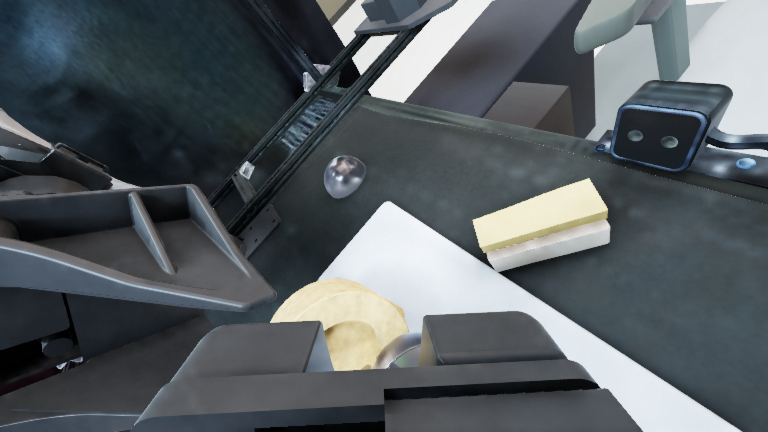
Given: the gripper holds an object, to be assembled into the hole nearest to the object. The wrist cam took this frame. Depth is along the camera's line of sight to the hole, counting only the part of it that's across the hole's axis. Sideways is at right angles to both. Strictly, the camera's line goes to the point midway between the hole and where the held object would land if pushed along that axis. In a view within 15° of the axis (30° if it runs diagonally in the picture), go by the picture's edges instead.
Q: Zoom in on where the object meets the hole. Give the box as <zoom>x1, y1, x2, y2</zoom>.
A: <zoom>260, 132, 560, 432</zoom>
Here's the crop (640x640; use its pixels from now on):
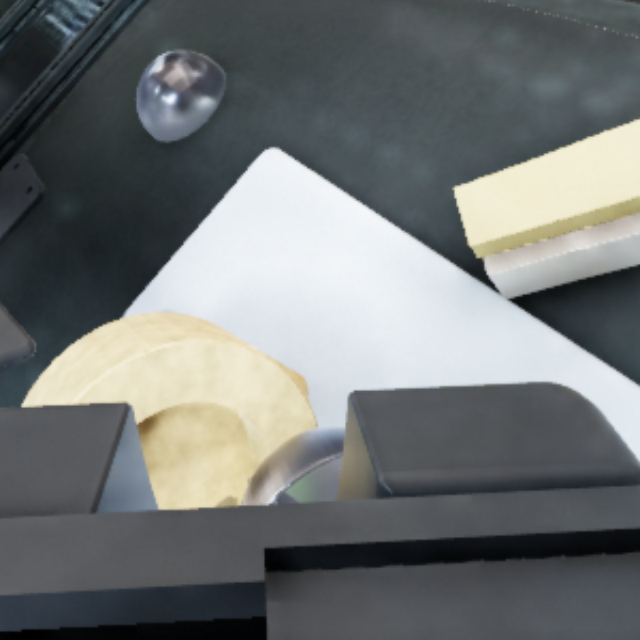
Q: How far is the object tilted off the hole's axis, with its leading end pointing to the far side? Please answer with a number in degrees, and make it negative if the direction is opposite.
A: -8
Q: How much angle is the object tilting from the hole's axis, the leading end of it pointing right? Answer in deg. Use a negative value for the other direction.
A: 14
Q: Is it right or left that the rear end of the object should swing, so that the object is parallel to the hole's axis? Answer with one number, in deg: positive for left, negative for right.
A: -14
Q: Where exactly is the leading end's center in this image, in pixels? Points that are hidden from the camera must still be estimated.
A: (302, 467)
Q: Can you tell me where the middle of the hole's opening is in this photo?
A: (186, 500)
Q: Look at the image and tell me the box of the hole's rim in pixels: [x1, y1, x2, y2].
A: [85, 402, 274, 601]
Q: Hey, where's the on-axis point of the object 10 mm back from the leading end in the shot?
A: (317, 494)
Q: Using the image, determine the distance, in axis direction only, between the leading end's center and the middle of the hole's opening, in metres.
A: 0.012
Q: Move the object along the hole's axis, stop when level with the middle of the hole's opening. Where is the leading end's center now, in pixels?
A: (282, 449)
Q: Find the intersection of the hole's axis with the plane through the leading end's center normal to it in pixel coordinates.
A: (201, 523)
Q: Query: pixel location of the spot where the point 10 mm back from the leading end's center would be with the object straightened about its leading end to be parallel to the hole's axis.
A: (321, 484)
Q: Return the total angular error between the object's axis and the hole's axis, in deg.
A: 16
